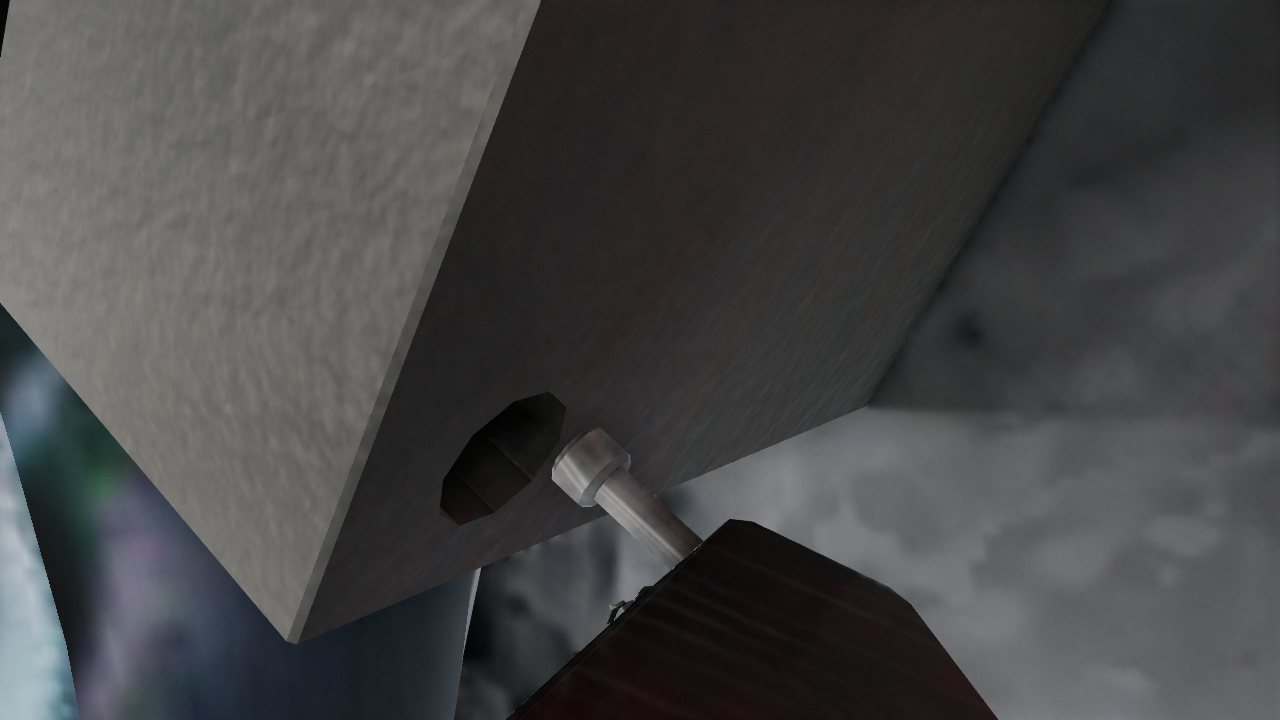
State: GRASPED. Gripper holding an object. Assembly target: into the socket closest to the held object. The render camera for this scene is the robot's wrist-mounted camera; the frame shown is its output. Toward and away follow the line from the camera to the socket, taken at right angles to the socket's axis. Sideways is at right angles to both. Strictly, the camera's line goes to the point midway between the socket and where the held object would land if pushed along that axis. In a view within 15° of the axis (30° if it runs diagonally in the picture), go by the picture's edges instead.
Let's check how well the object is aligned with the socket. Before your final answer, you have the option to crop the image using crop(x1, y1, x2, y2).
crop(330, 270, 650, 590)
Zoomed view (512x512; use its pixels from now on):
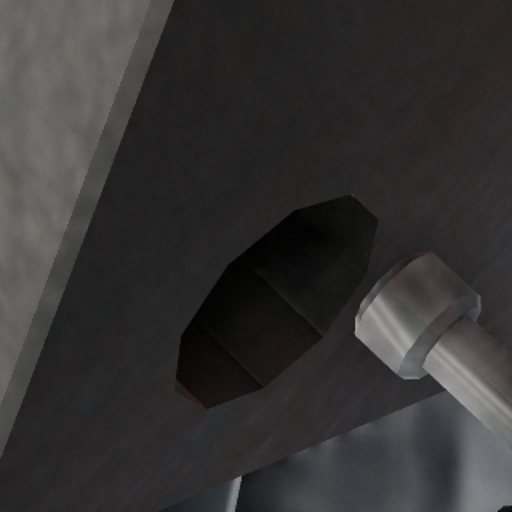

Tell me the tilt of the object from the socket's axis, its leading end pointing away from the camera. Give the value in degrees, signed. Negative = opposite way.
-8

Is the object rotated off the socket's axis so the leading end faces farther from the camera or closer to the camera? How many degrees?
8° closer
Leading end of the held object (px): (388, 288)
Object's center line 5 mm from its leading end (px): (487, 379)
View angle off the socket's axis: 64°
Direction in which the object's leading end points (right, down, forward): [-0.72, -0.63, 0.28]
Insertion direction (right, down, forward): [-0.69, -0.59, 0.42]
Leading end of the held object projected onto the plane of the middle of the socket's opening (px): (335, 239)
